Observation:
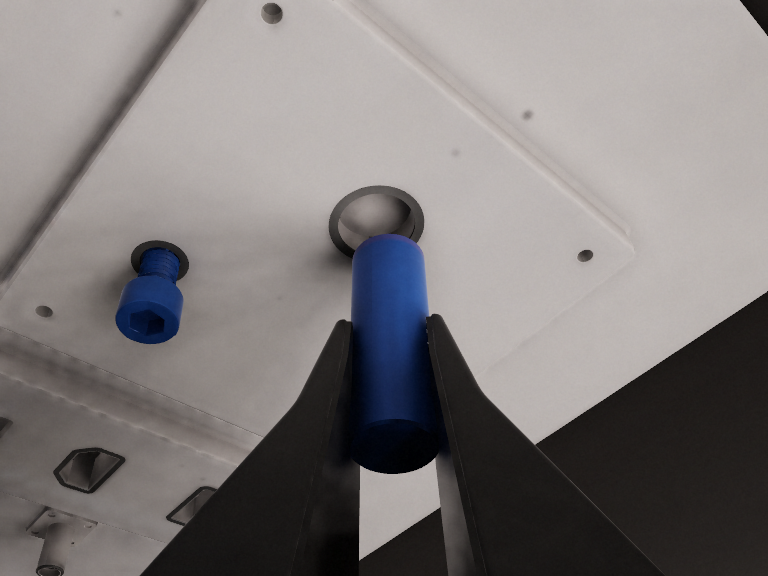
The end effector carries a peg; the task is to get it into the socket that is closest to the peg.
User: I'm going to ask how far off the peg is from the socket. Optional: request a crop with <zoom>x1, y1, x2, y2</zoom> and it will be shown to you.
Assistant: <zoom>120, 120, 560, 560</zoom>
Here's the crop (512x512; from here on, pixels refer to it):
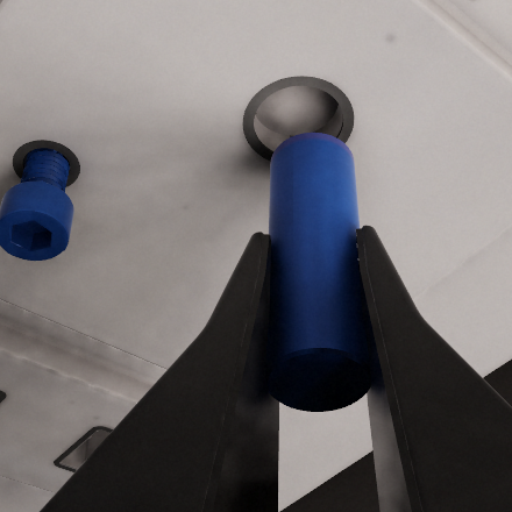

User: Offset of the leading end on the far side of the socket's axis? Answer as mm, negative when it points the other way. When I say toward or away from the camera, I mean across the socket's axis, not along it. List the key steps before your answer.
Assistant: Leading end at [312, 163], socket at [298, 123]
Gap along the axis ≈ 6.2 mm
Pushed straight in, it lands at [309, 143]
Its miss has a component of 21.3 px further from the camera
Scale that way ≈ 4.12 px/mm
Offset = 21.3 / 4.12 = 5.2 mm
Answer: 5.2

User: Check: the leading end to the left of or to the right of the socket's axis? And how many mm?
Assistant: right, 1.5 mm
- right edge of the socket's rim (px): [343, 117]
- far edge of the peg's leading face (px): [316, 194]
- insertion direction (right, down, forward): [-0.09, -0.66, 0.74]
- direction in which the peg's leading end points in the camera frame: [-0.01, -0.68, 0.73]
